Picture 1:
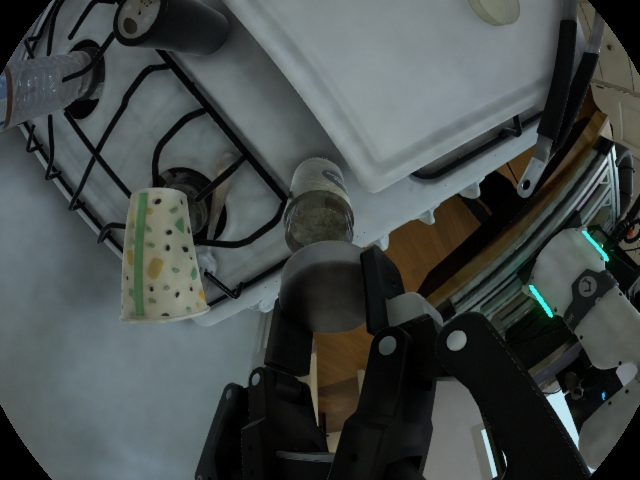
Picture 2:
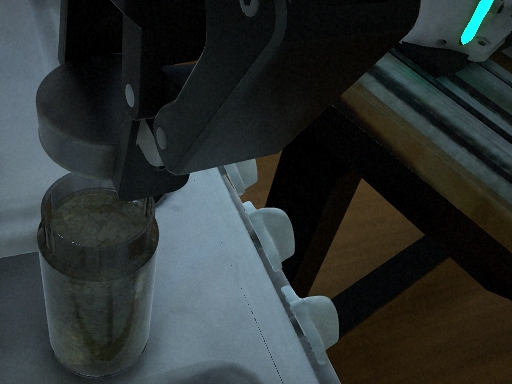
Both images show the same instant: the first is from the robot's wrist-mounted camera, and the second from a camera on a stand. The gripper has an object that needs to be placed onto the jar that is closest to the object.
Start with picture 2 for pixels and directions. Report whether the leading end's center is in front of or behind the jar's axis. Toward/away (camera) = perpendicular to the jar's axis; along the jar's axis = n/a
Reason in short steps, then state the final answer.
Picture 2: leading end at [115, 129], jar at [99, 206]
Picture 1: leading end at [330, 281], jar at [319, 236]
Let g be the gap along the axis, d the offset away from picture 2's camera, and s the offset to the right in picture 2
s ≈ 5.0 mm
In picture 2 it looks 23.9 mm out along the axis: 0.66 g + 0.76 d - 0.01 s = 23.9
In picture 1 it looks 20.9 mm out along the axis: 0.55 g - 0.3 d + 0.78 s = 20.9
Solving: g = 32.6 mm, d = 3.2 mm
Answer: Behind
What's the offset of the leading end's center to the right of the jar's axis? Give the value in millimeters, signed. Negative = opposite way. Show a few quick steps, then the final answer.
Leading end at [115, 129], jar at [99, 206]
Gap along the axis ≈ 32.7 mm
Pushed straight on, it lands at [114, 199]
Its miss has a component of 14.8 px to the right
Scale that way ≈ 2.95 px/mm
Offset = 14.8 / 2.95 = 5.0 mm
Answer: 5.0
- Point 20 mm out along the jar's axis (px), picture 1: [319, 258]
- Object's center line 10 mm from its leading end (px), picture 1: [331, 297]
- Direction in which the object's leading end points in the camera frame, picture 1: [-0.01, -0.53, 0.85]
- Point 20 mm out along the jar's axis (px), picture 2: [98, 165]
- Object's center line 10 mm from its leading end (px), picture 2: [114, 104]
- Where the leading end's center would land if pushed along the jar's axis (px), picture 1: [327, 241]
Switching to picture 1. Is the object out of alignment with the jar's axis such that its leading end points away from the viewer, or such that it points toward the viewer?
Away
